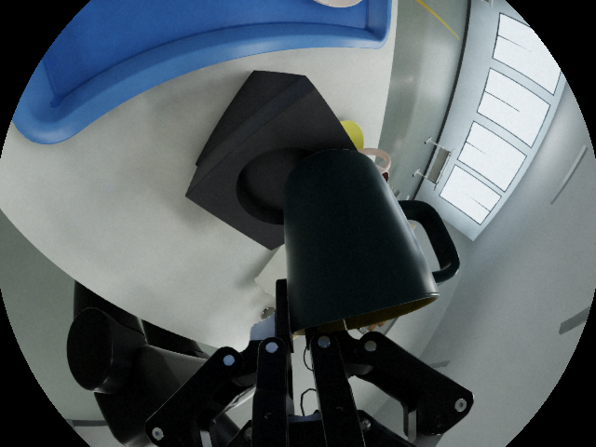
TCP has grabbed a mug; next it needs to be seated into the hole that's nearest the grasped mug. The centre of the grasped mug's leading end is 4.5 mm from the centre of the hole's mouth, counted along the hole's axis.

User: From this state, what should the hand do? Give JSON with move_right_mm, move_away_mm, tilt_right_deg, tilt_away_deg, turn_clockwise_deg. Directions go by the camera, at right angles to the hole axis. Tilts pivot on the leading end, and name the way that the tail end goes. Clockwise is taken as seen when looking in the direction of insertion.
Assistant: {"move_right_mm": -35.0, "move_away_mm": 1.4, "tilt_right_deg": 0, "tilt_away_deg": -5, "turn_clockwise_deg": 0}
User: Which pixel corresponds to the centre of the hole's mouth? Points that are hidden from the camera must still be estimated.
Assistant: (286, 192)
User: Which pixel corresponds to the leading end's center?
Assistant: (331, 185)
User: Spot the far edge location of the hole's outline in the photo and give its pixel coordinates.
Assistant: (296, 223)
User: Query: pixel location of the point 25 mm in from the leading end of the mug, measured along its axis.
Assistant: (338, 210)
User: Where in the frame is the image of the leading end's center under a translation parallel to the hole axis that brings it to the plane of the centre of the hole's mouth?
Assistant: (330, 181)
